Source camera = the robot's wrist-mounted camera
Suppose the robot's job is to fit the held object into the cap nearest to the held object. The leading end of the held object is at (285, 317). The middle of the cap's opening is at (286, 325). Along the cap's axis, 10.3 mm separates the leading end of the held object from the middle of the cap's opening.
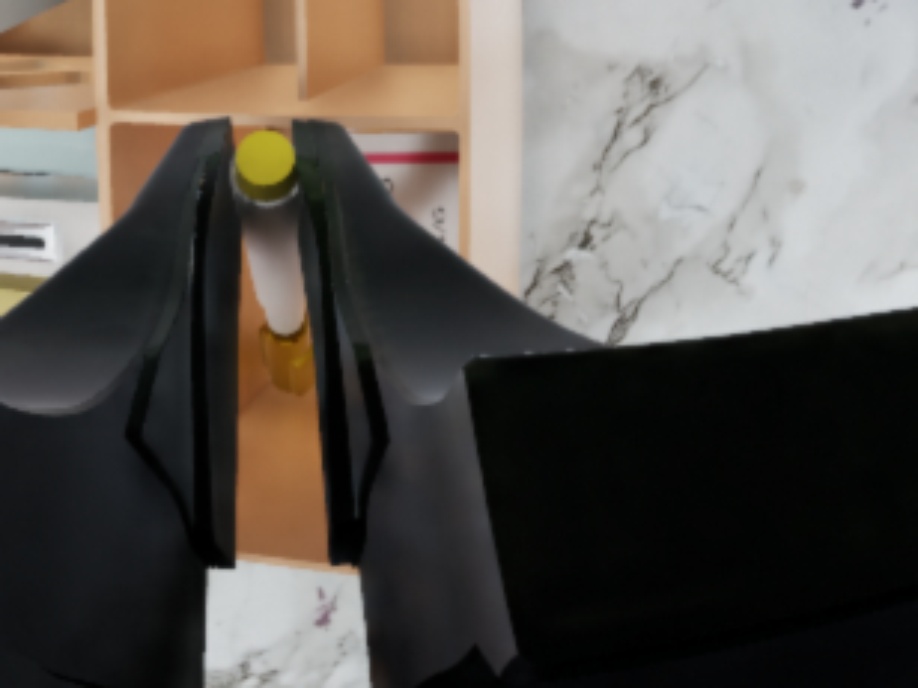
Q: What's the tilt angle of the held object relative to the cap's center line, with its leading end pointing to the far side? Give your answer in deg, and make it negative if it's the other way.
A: +14

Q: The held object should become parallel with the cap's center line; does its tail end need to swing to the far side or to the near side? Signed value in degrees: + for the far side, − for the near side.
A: +14

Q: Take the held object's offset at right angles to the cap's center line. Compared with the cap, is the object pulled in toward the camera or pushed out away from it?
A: Pulled in

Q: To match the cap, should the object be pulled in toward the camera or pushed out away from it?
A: Pushed out
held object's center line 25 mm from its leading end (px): (281, 291)
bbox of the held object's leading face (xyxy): [267, 300, 303, 334]
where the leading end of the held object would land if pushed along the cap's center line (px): (286, 337)
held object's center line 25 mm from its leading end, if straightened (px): (280, 261)
